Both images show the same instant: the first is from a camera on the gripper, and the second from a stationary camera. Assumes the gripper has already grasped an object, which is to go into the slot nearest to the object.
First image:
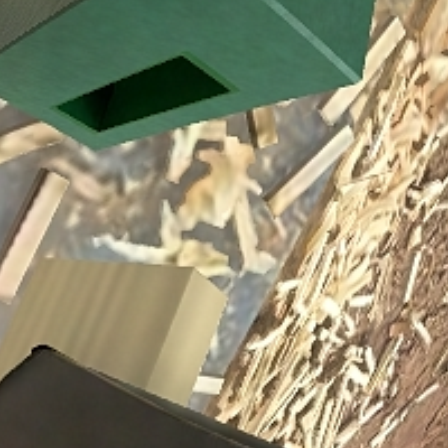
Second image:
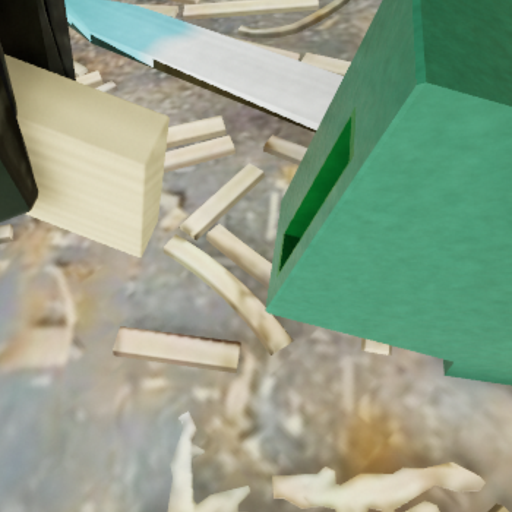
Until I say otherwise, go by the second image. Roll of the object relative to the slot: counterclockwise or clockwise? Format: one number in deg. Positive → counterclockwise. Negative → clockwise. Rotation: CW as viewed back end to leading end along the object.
-8

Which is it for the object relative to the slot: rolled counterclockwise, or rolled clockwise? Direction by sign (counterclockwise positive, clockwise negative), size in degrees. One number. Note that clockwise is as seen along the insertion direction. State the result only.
-8

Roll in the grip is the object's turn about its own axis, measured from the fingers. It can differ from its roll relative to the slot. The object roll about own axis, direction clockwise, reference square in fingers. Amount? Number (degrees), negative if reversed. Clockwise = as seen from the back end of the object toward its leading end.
+7

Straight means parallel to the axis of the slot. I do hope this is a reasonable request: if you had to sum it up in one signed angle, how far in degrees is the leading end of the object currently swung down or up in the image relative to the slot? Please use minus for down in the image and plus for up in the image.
-6°

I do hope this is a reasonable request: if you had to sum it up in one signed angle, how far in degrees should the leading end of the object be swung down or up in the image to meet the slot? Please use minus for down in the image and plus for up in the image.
+6°

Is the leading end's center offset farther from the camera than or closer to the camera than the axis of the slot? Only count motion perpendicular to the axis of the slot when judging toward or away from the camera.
Closer

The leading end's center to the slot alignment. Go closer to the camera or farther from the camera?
Farther

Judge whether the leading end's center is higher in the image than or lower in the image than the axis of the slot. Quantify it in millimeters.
Lower, 5.4 mm

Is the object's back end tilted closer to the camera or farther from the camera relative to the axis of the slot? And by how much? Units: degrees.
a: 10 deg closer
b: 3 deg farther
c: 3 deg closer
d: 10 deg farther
b

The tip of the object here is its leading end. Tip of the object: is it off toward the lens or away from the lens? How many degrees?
Toward the lens, 3°
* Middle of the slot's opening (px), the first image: [133, 99]
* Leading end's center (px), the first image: [126, 274]
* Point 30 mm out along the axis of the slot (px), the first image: [65, 301]
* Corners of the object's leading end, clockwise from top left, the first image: [39, 256], [193, 265], [230, 296], [76, 281]
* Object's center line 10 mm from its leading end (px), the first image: [97, 342]
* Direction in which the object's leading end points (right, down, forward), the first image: [0.39, -0.89, 0.24]
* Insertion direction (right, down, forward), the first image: [0.31, -0.94, 0.17]
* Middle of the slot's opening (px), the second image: [310, 204]
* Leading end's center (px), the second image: [153, 198]
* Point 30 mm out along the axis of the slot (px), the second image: [124, 153]
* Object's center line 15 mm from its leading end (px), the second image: [57, 162]
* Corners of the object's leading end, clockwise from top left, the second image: [170, 115], [158, 219], [141, 259], [145, 167]
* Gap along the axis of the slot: 23.5 mm
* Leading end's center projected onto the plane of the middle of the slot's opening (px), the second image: [307, 240]
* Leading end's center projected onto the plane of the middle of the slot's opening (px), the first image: [174, 122]

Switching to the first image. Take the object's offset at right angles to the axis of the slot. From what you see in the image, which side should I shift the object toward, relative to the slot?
The left

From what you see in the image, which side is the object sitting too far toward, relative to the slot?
The right
